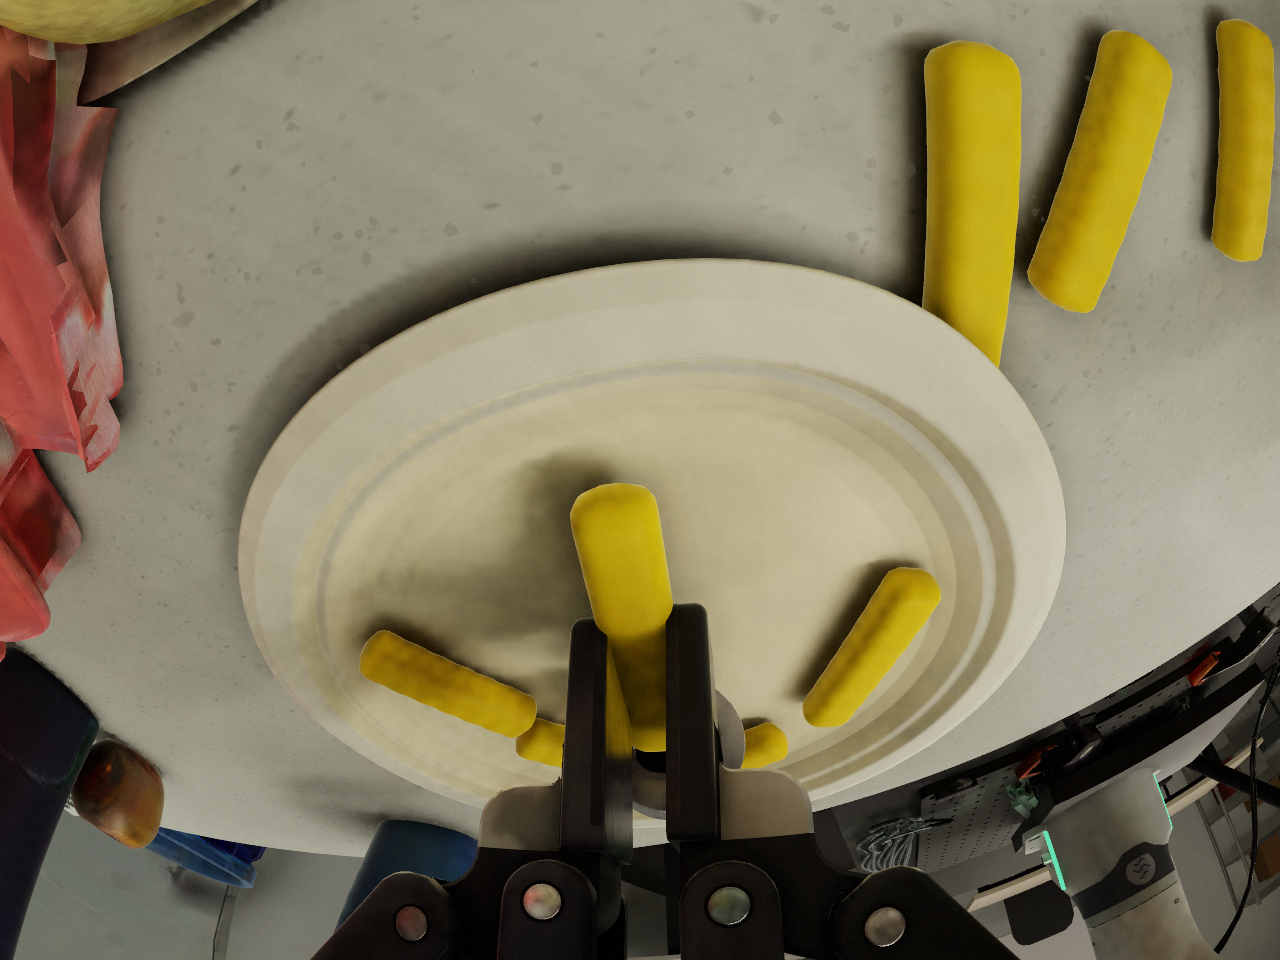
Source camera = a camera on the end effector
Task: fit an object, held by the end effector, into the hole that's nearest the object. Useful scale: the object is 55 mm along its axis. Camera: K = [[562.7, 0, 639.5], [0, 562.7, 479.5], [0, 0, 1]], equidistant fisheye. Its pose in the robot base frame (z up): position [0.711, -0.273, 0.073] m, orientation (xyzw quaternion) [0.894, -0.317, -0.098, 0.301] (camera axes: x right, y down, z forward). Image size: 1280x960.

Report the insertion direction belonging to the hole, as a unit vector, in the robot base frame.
[-0.59, -0.78, -0.23]
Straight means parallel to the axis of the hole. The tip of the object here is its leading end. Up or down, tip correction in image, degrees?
Up 24.5°
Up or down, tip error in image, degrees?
Down 24.5°
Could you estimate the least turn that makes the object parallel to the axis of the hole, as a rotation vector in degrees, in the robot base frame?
[21, -14, -7]
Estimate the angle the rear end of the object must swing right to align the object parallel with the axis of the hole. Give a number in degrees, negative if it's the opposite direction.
7.4
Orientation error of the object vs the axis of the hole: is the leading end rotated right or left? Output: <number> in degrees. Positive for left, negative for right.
-7.4
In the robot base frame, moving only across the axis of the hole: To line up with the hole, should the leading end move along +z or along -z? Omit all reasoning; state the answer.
-z
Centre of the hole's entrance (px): (672,741)
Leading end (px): (661,739)
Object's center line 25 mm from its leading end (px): (641,648)
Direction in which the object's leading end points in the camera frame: [0.15, 0.89, 0.42]
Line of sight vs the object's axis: 38.8°
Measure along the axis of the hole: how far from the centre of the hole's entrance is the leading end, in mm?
Hard to tell when looking along the axis: about 0 to 10 mm. A side view would help.
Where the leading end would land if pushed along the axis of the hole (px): (661,745)
